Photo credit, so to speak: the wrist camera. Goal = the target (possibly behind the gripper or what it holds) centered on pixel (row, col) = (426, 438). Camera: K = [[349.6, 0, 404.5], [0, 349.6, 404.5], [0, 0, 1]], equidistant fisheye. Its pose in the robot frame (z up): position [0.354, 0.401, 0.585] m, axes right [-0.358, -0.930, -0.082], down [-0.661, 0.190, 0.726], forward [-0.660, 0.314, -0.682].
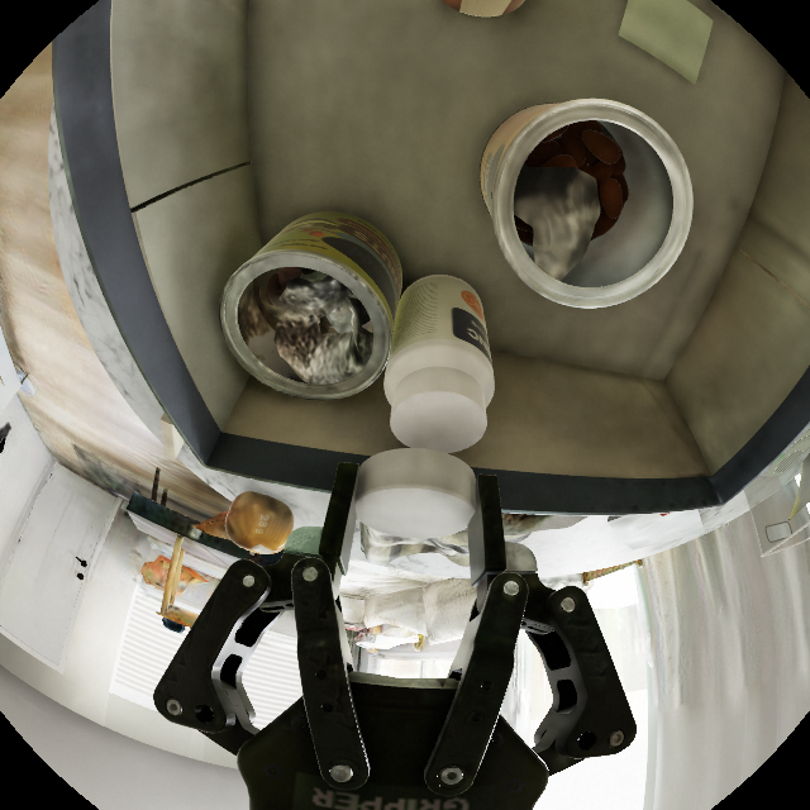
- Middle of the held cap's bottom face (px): (416, 481)
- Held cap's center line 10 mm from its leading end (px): (414, 503)
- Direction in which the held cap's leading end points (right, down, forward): [0.08, -0.73, 0.67]
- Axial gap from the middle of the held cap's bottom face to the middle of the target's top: 23.1 mm
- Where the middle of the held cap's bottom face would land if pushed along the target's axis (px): (419, 436)
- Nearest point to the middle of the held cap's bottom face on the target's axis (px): (437, 472)
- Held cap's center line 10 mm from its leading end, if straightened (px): (414, 503)

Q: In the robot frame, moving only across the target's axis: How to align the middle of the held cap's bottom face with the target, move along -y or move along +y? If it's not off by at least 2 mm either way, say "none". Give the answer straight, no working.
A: -y

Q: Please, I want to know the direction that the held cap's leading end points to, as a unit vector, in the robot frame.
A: [0.01, 0.00, -1.00]

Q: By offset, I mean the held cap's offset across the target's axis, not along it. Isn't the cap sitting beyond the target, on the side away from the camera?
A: Yes

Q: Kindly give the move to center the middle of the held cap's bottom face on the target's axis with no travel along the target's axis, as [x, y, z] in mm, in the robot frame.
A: [4.4, -10.0, 0.0]

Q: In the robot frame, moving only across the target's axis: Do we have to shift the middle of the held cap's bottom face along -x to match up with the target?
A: No
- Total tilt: 1°
